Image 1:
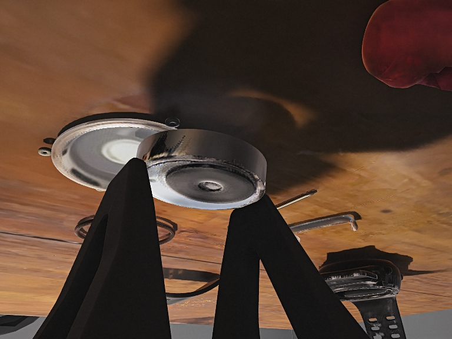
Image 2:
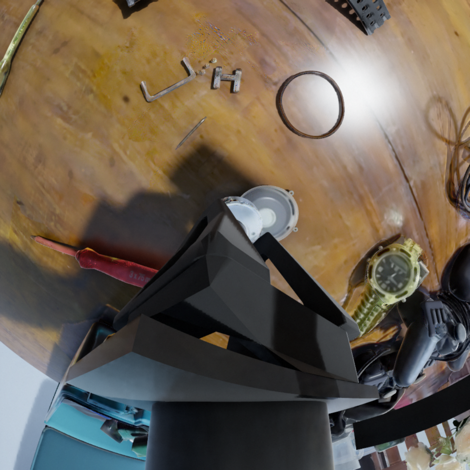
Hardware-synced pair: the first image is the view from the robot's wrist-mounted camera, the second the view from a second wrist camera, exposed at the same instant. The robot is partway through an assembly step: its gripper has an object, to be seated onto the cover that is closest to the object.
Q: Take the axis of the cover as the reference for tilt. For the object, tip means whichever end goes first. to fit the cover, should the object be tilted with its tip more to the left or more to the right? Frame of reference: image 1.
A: left

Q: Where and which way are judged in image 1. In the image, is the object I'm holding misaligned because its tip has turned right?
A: Yes

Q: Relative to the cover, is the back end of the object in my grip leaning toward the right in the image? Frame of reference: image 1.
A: No

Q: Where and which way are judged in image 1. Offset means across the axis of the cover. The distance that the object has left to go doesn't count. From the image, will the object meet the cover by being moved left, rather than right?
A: Yes

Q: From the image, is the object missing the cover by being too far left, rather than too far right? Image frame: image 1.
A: No

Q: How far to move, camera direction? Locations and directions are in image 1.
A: 6 mm away from the camera.

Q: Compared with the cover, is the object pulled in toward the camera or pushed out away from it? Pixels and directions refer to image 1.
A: Pulled in
